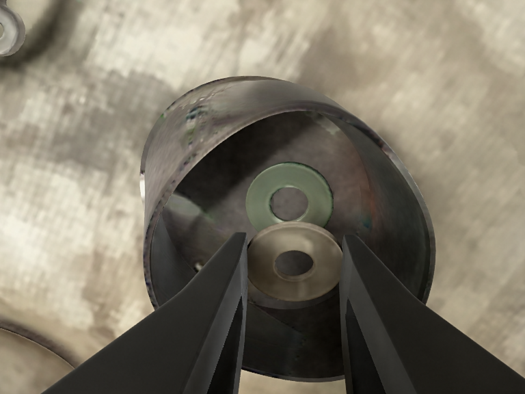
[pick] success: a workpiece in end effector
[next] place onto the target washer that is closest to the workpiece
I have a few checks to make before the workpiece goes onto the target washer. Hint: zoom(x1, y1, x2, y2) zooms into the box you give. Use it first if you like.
zoom(170, 150, 410, 390)
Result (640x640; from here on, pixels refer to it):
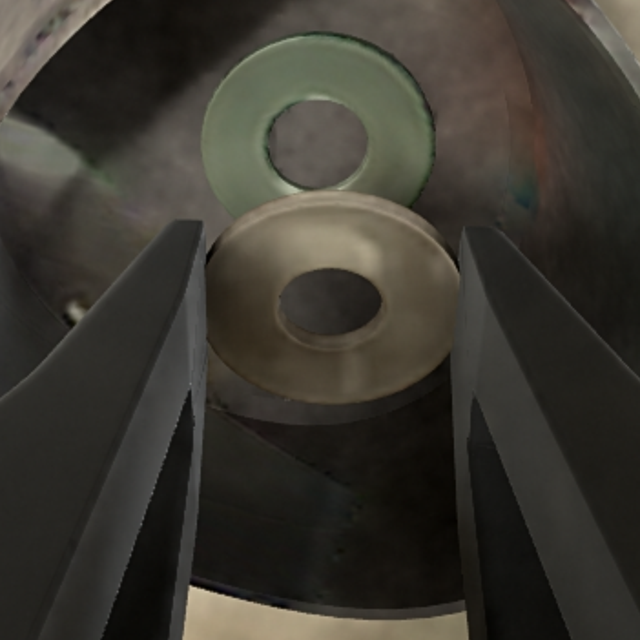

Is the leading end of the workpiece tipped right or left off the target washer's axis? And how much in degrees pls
2 degrees right

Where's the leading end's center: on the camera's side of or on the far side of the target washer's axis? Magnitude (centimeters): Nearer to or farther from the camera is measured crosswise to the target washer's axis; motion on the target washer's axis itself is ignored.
0.02 cm to the far side

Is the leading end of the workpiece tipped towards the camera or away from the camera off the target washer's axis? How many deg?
12 degrees towards

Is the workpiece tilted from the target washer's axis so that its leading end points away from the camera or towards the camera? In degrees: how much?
12 degrees towards
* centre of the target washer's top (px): (318, 147)
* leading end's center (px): (330, 294)
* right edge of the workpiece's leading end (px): (464, 291)
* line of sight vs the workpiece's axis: 41 degrees
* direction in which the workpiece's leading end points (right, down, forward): [0.05, -0.56, 0.83]
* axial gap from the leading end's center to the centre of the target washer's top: 3.33 cm
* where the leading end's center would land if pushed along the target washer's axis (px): (322, 148)
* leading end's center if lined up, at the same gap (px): (325, 293)
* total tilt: 12 degrees
